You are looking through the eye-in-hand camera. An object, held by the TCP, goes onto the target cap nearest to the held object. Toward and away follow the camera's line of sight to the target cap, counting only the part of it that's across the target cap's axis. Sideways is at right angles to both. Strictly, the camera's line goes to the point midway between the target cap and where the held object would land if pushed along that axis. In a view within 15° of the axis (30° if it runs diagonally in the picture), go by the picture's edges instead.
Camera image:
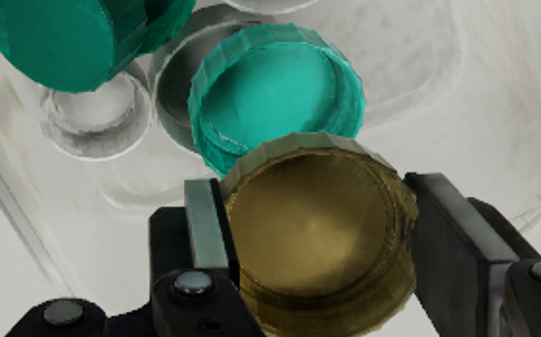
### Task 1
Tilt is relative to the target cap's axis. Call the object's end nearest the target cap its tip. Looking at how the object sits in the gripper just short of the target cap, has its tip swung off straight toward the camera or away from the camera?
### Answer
Its tip has swung 15° away from the camera.

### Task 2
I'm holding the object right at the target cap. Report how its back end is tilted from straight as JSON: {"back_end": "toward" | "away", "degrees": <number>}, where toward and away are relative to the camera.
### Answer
{"back_end": "toward", "degrees": 15}

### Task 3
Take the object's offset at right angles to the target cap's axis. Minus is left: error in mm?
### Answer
-3.5 mm

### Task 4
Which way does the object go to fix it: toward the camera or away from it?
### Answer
Toward the camera, 2.1 mm.
